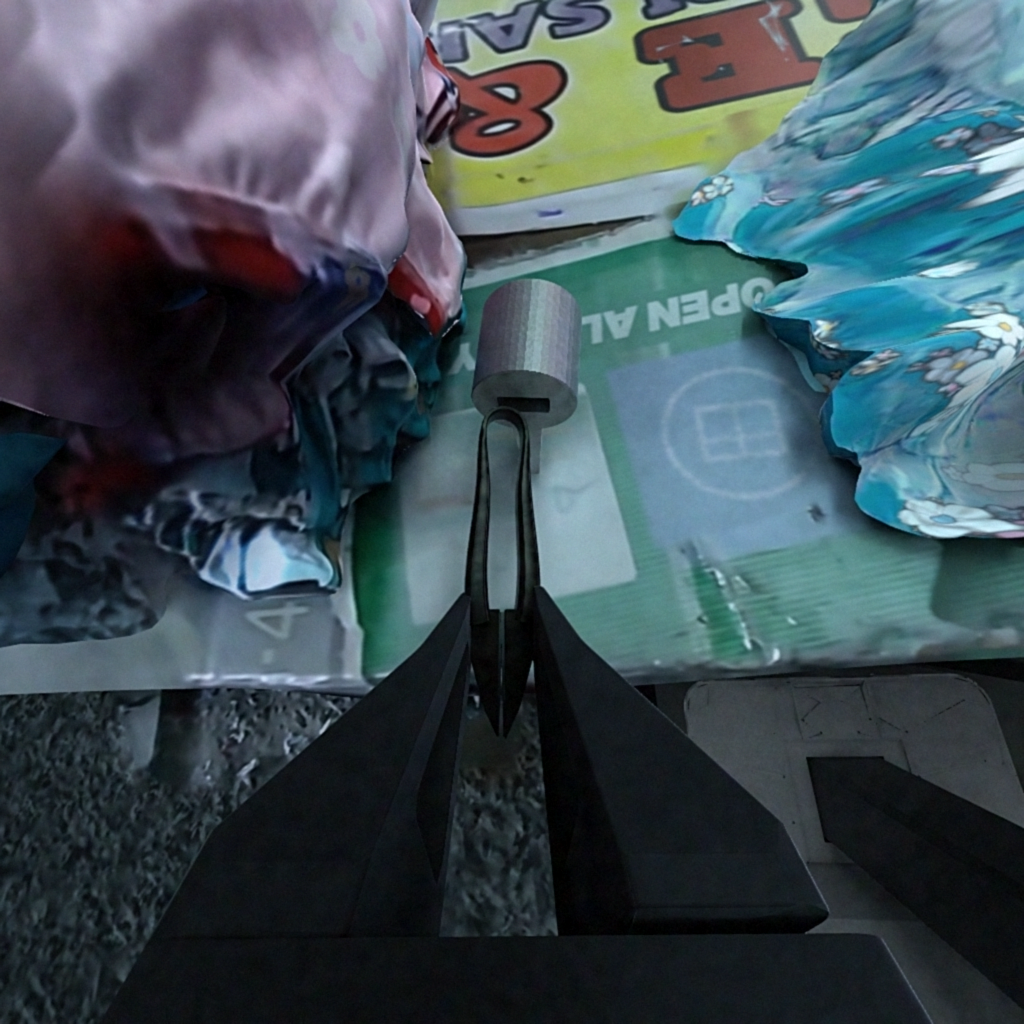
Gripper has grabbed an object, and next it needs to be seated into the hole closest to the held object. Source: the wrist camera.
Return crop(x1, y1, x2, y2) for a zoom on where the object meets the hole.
crop(400, 360, 600, 560)
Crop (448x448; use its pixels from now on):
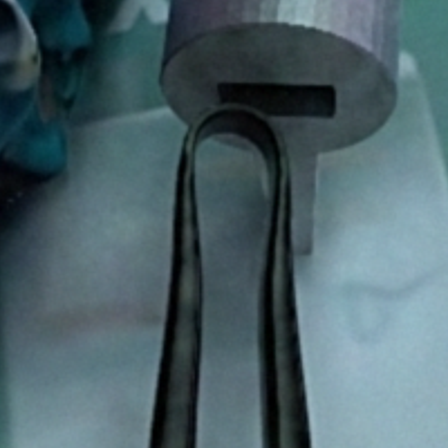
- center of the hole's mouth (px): [277, 100]
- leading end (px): [232, 114]
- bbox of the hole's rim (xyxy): [215, 82, 335, 118]
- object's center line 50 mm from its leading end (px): [230, 423]
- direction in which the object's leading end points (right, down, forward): [0.00, -0.97, 0.23]
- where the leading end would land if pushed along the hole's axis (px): [233, 103]
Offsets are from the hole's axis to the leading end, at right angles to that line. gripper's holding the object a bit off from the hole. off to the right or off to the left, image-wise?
to the left
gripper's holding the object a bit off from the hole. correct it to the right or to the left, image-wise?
to the right
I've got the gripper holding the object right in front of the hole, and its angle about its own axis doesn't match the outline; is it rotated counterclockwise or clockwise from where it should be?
It's rotated 17° clockwise from where it should be.
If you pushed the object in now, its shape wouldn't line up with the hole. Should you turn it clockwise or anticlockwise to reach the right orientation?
Turn it anticlockwise.
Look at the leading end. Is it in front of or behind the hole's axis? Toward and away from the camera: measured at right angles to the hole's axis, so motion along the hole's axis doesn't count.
behind
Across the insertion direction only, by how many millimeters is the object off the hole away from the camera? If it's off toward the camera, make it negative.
+2.2 mm
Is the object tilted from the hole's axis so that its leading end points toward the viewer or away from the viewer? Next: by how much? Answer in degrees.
0°
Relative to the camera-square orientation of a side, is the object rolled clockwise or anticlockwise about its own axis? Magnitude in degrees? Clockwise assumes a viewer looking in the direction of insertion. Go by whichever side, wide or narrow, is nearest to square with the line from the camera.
clockwise, 9°
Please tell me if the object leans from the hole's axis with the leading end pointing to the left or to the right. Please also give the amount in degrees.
left, 5°
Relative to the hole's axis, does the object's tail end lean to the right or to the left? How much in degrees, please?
right, 5°
